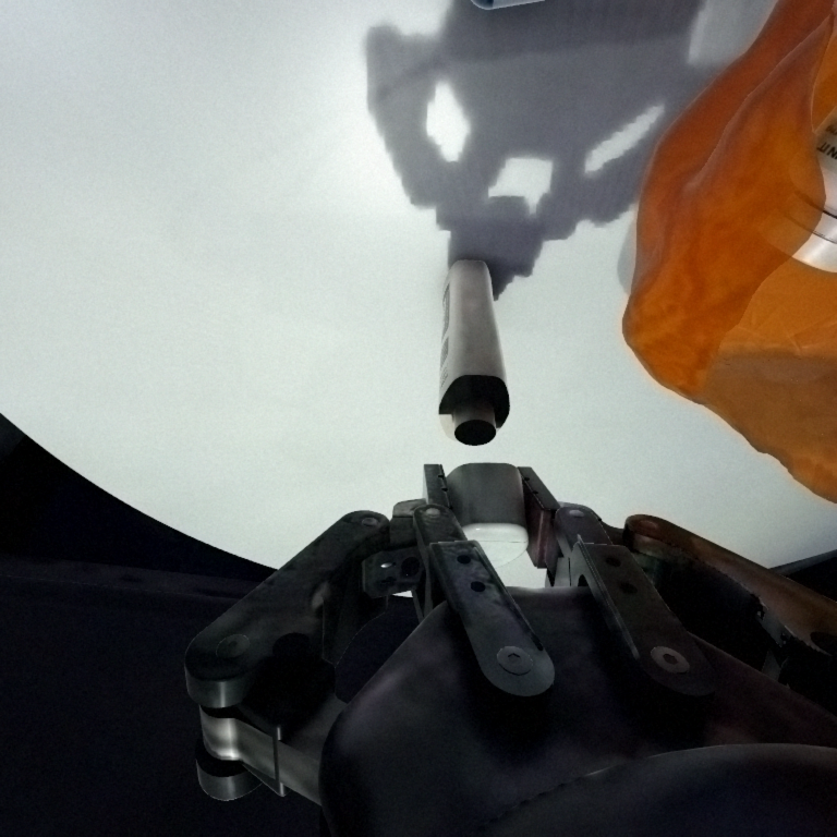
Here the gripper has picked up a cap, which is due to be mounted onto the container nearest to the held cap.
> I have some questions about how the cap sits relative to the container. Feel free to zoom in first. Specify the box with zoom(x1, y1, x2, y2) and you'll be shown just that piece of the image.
zoom(370, 370, 600, 600)
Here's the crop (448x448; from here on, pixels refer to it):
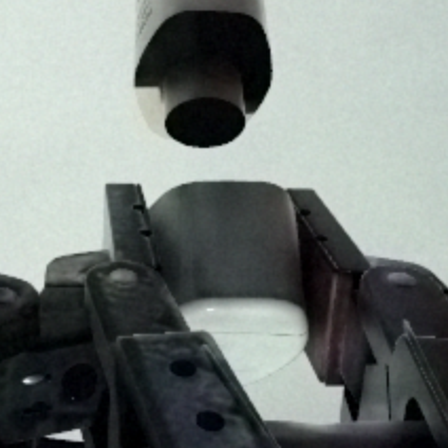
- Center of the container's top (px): (205,124)
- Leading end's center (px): (212,236)
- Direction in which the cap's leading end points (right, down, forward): [-0.01, -0.82, 0.58]
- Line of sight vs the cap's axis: 65 degrees
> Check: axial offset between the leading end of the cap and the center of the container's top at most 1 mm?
No
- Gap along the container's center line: 0.031 m
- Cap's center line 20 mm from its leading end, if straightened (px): (218,332)
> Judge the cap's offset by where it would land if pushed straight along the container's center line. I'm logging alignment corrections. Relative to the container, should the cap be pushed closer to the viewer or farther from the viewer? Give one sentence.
It should be pushed farther from the viewer.
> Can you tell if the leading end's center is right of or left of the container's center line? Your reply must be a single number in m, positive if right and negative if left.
0.000
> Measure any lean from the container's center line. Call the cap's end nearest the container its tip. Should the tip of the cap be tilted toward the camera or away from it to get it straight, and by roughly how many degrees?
Away from the camera, 6°
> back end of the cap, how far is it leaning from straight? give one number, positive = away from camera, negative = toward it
+6°
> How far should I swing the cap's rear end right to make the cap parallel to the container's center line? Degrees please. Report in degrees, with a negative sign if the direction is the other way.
-2
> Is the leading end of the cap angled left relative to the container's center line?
Yes
